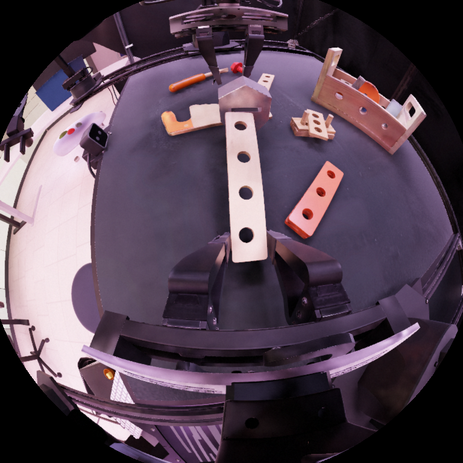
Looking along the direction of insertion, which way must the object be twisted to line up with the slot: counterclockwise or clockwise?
counterclockwise
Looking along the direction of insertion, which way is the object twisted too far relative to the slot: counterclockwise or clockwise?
clockwise
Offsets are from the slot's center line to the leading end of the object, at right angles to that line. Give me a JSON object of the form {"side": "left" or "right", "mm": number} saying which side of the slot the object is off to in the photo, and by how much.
{"side": "left", "mm": 7}
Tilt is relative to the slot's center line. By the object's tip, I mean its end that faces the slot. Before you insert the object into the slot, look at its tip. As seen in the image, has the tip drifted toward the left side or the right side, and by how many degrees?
The right side, 3 degrees
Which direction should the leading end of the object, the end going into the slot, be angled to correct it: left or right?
left
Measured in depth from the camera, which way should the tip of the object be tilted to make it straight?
Away from the camera
